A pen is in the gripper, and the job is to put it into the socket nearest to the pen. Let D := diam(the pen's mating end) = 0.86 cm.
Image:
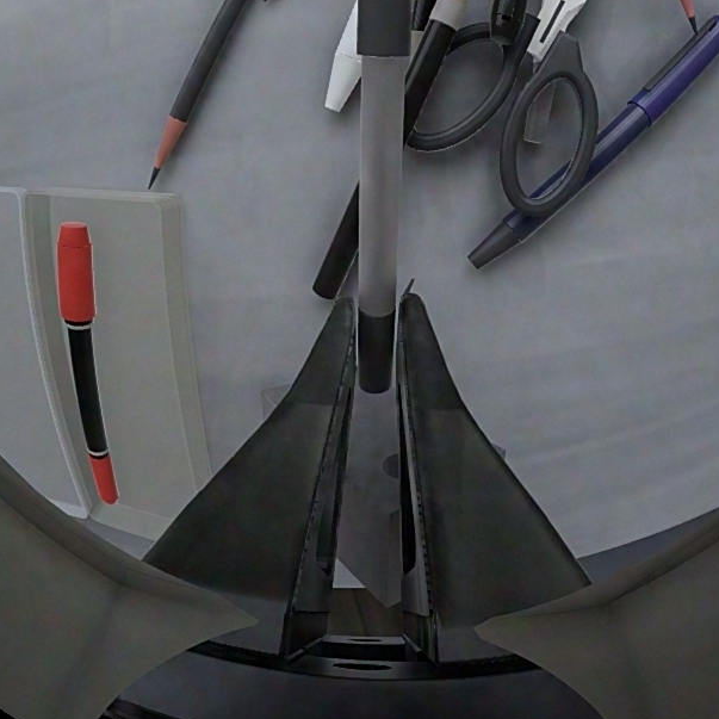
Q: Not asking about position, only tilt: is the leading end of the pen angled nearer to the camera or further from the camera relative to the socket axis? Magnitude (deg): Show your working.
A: If it were straight, the pen would be seen about 61° from end-on
It's seen about 47° from end-on
Its tail end leans 61 - 47 = 14° nearer to the camera, so its leading end points further from the camera
Answer: further, 14°
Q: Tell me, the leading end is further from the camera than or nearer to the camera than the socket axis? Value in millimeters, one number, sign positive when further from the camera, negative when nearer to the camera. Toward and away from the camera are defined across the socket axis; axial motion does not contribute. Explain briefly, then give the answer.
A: Leading end at [374, 383], socket at [405, 465]
Gap along the axis ≈ 20.7 mm
Pushed straight in, it lands at [374, 447]
Its miss has a component of 17.8 px further from the camera
Scale that way ≈ 2.23 px/mm
Offset = 17.8 / 2.23 = 8.0 mm
Answer: 8.0
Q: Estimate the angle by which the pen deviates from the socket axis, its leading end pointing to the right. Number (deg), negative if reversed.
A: -2
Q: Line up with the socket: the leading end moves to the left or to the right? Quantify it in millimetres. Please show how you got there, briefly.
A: Leading end at [374, 383], socket at [405, 465]
Gap along the axis ≈ 20.7 mm
Pushed straight in, it lands at [374, 447]
Its miss has a component of 30.5 px to the left
Scale that way ≈ 3.9 px/mm
Offset = 30.5 / 3.9 = 7.8 mm
Answer: right, 7.8 mm
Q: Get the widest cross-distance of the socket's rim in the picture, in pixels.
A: 45 px
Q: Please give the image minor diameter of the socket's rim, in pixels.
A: 26 px
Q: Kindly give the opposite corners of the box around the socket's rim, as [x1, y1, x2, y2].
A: [382, 453, 427, 479]
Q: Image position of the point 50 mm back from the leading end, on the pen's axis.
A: [380, 195]
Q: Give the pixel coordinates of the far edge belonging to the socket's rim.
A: [404, 452]
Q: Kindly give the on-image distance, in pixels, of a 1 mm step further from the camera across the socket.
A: 2.3
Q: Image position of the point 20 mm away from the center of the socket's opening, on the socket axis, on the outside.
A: [407, 401]
